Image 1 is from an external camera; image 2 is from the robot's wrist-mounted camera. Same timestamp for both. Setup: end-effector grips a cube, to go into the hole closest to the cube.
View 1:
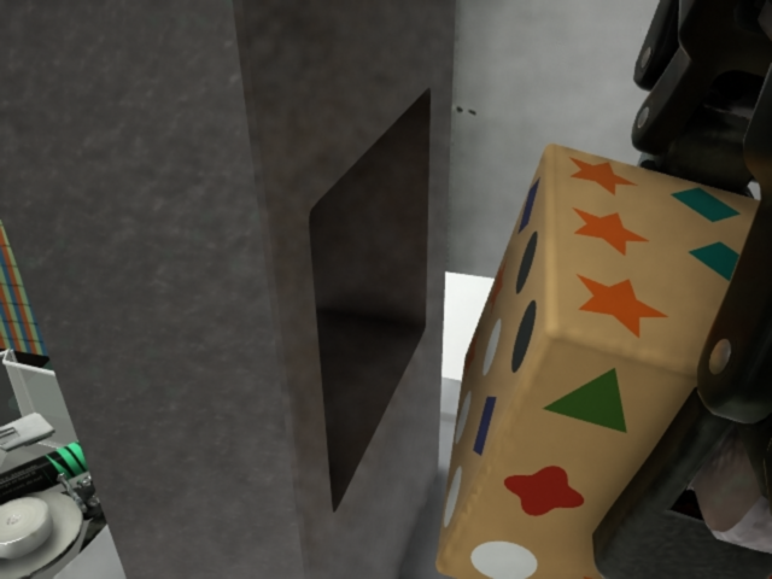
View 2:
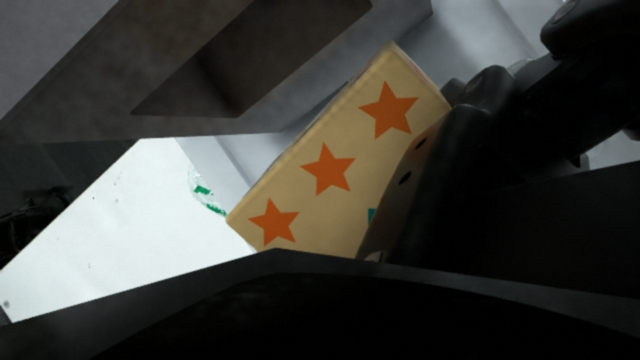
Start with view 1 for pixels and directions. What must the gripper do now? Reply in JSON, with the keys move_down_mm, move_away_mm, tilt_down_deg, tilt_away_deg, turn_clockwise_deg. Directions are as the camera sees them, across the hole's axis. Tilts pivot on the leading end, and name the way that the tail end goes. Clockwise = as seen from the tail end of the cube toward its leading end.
{"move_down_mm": -7.2, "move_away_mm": -3.6, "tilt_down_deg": -6, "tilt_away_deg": -15, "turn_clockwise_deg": 2}
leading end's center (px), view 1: (491, 347)
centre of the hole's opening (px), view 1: (384, 288)
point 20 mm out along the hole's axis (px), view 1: (492, 306)
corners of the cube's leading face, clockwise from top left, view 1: (546, 138), (547, 328), (432, 574), (463, 356)
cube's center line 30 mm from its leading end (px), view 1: (653, 393)
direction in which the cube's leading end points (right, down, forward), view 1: [-0.96, -0.27, 0.03]
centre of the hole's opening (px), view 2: (269, 52)
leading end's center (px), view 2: (316, 117)
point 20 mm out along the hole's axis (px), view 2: (311, 112)
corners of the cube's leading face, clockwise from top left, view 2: (390, 38), (389, 46), (221, 221), (274, 158)
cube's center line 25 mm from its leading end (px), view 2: (378, 177)
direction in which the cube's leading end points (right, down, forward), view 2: [-0.72, -0.68, -0.12]
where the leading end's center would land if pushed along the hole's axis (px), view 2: (276, 59)
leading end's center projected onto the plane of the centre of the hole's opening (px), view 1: (383, 326)
